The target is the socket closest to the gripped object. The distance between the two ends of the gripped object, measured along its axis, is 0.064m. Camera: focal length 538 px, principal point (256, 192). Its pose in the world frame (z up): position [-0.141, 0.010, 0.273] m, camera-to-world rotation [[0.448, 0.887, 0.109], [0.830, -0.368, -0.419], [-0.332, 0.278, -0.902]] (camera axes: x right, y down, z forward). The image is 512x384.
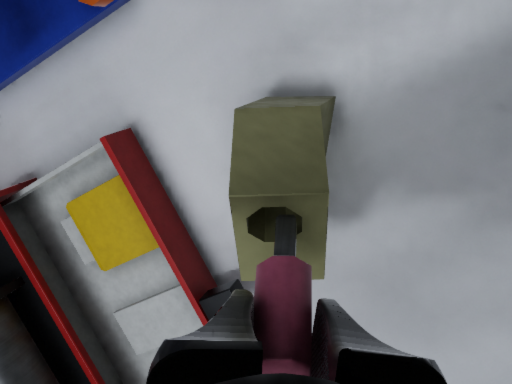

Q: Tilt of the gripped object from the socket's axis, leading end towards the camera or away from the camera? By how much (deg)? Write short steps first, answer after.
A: If it were straight, the gripped object would be seen about 50° from end-on
It's seen about 51° from end-on
Its back end leans 51 - 50 = 1° away from the camera, so its leading end points towards the camera
=> 1° towards

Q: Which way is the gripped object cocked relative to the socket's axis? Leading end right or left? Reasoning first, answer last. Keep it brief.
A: Leading end at (286, 218)
50 mm back along its center line: (281, 333)
If it were straight, that would be at (289, 332)
The difference has a component of 8.0 px left
At about 2.96 px/mm, that's 8.0 / 2.96 = 2.7 mm
Its back end leans asin(2.7 / 50) = 3° that way, so its leading end points right
=> Right

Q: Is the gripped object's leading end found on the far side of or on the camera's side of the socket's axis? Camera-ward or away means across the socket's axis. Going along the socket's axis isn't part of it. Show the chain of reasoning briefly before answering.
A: Leading end at (286, 218), socket at (274, 225)
Gap along the axis ≈ 0.2 mm
Pushed straight in, it lands at (286, 218)
Its miss has a component of 6.4 px towards the camera
Scale that way ≈ 1.58 px/mm
Offset = 6.4 / 1.58 = 4.1 mm
=> Camera's side

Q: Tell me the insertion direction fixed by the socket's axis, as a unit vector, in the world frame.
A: [-0.57, 0.00, -0.82]

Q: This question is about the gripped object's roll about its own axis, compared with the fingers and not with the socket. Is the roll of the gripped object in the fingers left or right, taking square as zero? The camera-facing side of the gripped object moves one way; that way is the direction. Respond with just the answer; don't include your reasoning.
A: Left

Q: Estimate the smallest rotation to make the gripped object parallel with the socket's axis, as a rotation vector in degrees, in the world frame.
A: [-3, 1, 2]

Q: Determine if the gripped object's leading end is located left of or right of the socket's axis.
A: Right
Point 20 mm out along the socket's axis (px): (274, 265)
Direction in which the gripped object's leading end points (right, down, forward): [0.07, -0.75, 0.66]
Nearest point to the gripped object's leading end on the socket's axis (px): (274, 225)
